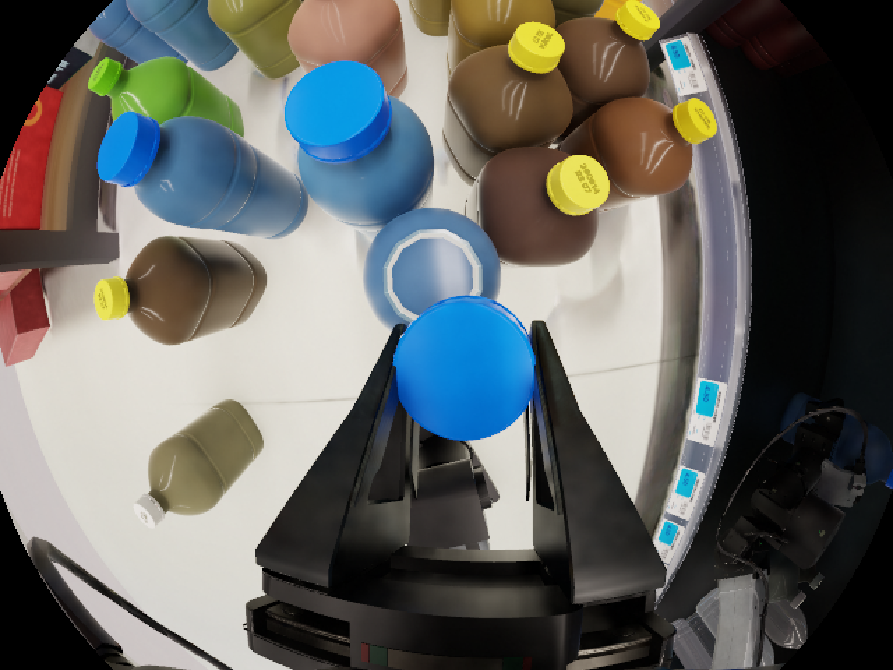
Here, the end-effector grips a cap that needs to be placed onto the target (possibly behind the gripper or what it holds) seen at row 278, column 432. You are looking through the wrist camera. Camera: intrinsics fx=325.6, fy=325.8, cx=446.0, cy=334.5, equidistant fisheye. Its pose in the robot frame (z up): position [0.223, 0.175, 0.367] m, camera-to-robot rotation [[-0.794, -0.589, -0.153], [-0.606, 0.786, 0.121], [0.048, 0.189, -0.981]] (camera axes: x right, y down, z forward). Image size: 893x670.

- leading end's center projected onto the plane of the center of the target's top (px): (464, 351)
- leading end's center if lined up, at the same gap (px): (433, 279)

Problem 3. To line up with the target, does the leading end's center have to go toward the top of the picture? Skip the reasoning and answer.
yes

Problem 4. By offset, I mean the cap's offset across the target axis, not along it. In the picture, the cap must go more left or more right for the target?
More left
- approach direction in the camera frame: [-0.05, -0.19, 0.98]
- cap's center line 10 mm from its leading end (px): (465, 368)

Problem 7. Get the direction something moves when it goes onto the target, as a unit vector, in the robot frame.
[0.00, 0.00, -1.00]

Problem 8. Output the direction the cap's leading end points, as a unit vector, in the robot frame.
[-0.17, -0.08, -0.98]
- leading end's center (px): (467, 360)
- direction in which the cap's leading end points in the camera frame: [0.14, -0.15, 0.98]

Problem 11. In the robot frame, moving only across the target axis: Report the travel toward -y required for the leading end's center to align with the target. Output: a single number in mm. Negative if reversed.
14

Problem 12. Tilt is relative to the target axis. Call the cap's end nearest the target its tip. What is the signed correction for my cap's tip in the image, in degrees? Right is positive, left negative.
-11°

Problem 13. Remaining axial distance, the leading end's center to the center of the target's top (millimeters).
Hard to tell from nearly end-on: about 4 to 17 mm. A side view would settle it.
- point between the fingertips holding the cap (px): (467, 334)
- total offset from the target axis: 29 mm
